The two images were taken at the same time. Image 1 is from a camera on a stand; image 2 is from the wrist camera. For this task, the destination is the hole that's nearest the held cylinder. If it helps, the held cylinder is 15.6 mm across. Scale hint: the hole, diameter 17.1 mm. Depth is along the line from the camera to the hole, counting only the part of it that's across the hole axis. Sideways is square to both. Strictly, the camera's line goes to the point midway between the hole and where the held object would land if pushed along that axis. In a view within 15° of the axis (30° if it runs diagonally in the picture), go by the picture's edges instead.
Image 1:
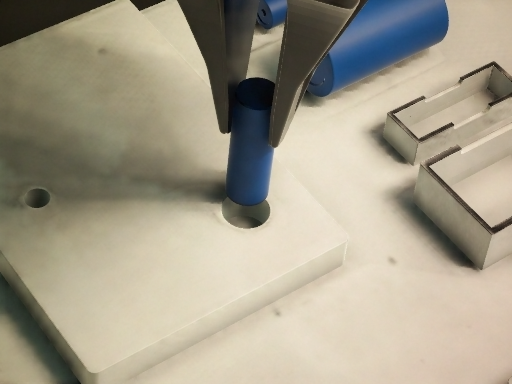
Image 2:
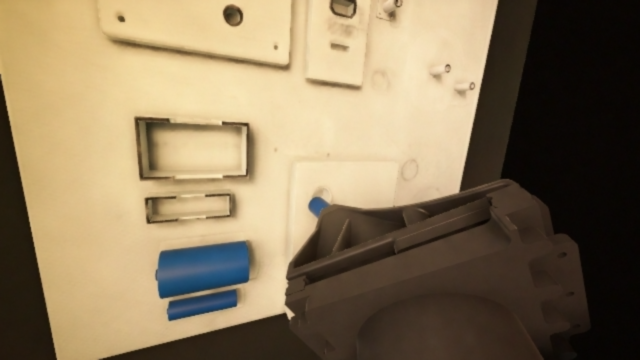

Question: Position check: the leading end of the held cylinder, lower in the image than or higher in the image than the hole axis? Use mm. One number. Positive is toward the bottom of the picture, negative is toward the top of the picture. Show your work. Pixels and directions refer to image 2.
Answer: Leading end at [316, 205], hole at [321, 197]
Gap along the axis ≈ 1.6 mm
Pushed straight in, it lands at [315, 204]
Its miss has a component of 8.8 px toward the bottom of the picture
Scale that way ≈ 1.16 px/mm
Offset = 8.8 / 1.16 = 7.6 mm
So: 7.6
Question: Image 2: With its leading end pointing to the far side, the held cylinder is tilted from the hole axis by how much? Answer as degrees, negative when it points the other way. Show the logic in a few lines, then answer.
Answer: If it were straight, the held cylinder would be seen about 31° from end-on
It's seen about 29° from end-on
Its rear end leans 31 - 29 = 2° to the near side, so its leading end points to the far side
So: 2
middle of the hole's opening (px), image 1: [245, 209]
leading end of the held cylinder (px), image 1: [246, 190]
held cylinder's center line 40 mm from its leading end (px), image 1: [256, 111]
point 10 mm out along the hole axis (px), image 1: [247, 191]
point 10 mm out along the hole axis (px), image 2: [326, 201]
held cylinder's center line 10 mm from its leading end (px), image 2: [321, 209]
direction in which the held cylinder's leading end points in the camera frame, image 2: [-0.39, -0.23, 0.89]
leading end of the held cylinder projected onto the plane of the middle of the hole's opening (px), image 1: [246, 193]
